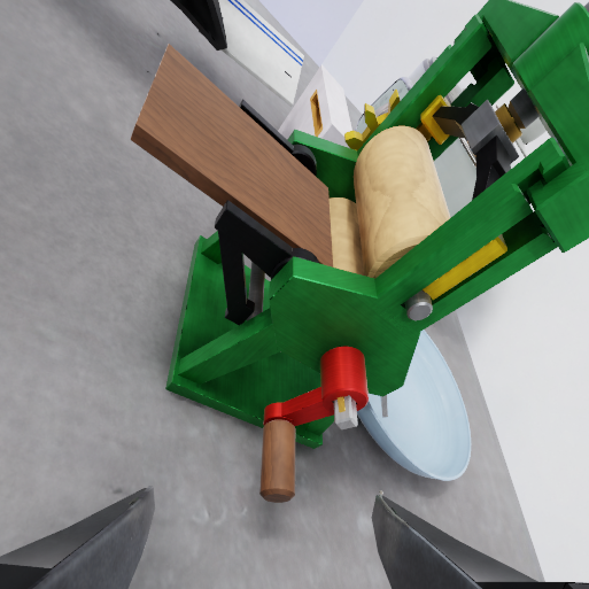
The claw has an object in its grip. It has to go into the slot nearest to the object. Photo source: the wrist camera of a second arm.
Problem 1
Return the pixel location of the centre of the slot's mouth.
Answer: [316, 113]
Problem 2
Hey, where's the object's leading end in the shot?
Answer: [298, 81]
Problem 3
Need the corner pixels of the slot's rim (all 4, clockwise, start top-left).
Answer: [316, 92], [321, 126], [315, 134], [310, 101]
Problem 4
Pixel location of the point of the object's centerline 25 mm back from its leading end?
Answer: [276, 63]
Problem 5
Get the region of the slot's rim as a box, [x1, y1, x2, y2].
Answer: [310, 92, 321, 134]
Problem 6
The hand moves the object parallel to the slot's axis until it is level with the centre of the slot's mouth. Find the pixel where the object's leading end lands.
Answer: [315, 99]
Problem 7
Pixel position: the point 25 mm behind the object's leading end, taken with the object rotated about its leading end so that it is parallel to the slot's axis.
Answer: [278, 60]
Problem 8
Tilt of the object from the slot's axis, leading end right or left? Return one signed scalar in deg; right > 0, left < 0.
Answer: +4.6
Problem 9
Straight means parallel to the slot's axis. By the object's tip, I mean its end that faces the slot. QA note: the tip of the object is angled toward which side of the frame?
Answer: Right
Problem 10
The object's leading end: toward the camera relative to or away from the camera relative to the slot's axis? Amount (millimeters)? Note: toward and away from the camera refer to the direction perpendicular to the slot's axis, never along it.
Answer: Can't tell exactly from this view: somewhere between 13 mm away and 26 mm away. I'd look again from closer, or from another side.
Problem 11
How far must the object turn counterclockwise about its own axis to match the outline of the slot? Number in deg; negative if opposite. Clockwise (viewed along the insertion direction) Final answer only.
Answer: +21.5
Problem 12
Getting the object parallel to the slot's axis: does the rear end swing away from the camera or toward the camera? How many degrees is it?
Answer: toward, 4.1°
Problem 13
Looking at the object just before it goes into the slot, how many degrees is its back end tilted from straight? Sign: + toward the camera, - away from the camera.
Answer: -4.1°
